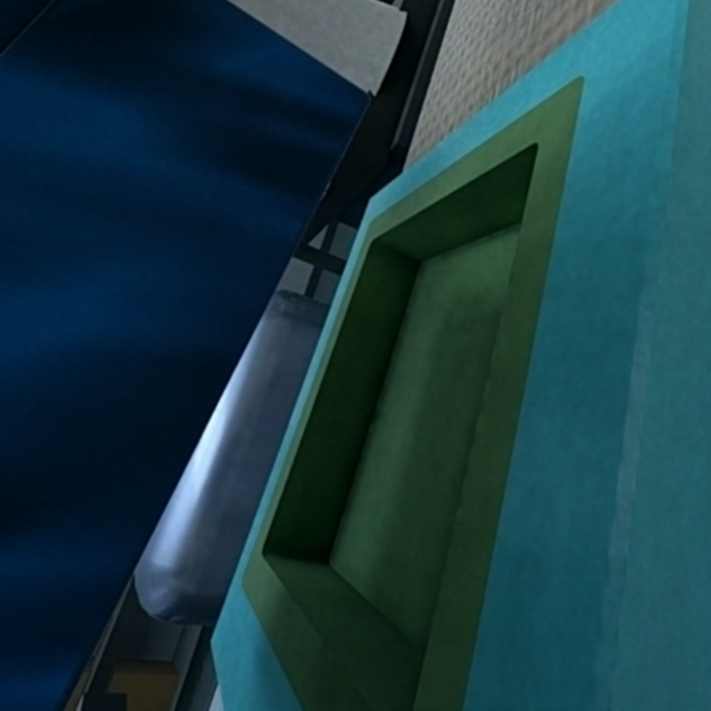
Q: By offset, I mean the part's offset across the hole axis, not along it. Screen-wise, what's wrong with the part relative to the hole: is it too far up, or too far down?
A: It's too far down on the screen.

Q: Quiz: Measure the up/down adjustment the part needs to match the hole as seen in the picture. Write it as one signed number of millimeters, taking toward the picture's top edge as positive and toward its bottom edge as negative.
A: +10 mm

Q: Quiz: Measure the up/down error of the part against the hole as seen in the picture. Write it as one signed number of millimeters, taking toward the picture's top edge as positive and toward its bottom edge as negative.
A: -10 mm

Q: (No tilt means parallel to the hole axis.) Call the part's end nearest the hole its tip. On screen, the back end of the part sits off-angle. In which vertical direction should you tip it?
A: Down

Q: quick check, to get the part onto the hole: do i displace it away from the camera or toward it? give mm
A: away from the camera, 10 mm

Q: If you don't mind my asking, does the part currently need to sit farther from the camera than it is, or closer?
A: farther

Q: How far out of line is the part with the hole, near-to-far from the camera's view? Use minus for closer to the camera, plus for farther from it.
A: -10 mm
